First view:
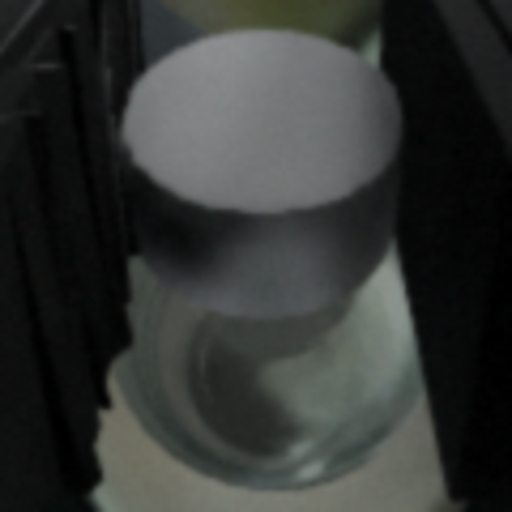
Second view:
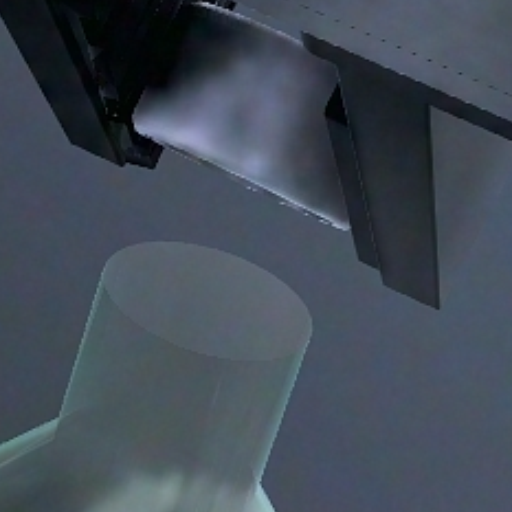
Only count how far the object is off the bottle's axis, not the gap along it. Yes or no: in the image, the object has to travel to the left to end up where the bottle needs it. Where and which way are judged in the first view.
No

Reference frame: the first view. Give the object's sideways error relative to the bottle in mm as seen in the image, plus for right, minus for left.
-1 mm

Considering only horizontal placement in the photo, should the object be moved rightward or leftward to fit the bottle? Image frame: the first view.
It should be moved rightward.

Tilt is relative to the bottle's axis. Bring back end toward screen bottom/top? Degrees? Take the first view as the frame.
Toward screen bottom, 29°
